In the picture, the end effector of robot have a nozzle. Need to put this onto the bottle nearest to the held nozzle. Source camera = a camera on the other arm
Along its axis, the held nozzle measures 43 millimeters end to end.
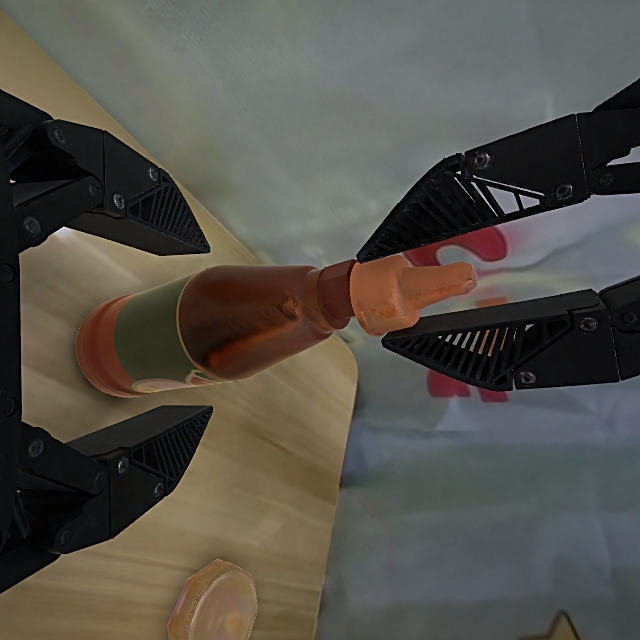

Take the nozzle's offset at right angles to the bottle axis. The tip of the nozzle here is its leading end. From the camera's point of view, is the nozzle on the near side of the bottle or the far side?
The near side.

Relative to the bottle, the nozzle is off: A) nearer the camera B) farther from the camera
A

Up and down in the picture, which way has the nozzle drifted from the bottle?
Down

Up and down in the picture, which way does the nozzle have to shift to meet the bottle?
Up

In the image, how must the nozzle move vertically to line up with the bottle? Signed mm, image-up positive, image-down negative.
+5.3 mm
